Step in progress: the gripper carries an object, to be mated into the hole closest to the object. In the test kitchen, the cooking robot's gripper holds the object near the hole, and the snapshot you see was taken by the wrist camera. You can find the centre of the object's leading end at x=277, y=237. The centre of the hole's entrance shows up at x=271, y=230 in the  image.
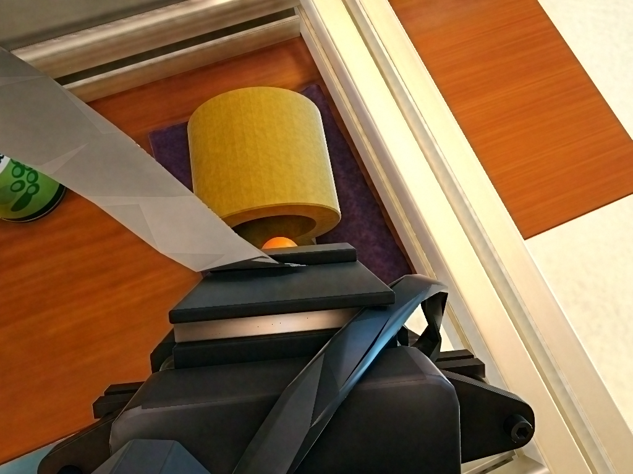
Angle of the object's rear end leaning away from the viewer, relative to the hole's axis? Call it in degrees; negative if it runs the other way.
9
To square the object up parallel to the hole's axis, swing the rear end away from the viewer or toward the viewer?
toward
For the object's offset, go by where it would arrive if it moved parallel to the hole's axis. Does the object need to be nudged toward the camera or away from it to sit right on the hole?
Away from it
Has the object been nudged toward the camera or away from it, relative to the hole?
Toward it
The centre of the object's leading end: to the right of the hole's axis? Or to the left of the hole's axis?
right
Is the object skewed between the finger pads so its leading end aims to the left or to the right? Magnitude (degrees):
Can't tell exactly from this view: somewhere between 11° left and 23° right. I'd look again from closer, or from another side.
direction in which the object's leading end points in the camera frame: [-0.14, -0.99, 0.10]
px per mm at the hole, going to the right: 2.6
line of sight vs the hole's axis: 73°
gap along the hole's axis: 6.8 mm
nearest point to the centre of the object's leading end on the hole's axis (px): x=274, y=247
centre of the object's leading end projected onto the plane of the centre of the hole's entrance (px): x=274, y=219
